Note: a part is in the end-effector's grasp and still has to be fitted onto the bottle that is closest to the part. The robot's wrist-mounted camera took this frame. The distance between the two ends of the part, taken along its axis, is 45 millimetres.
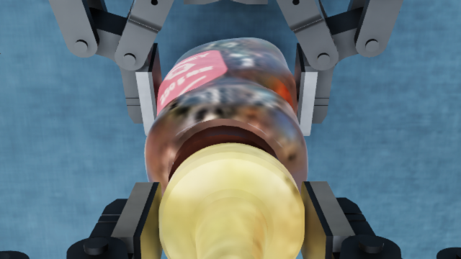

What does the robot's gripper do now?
Swing the part's rear end 10.6° farther from the camera, pivoting on its leading end. Shift the part 2.0 mm left and 3.2 mm closer to the camera. Then guide it straight on.
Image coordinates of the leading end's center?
(231, 209)
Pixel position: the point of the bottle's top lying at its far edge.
(225, 240)
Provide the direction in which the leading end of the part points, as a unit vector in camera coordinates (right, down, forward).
[0.00, -0.15, 0.99]
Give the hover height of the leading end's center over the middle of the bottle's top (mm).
7.6 mm
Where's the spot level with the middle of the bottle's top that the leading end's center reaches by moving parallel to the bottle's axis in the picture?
(231, 198)
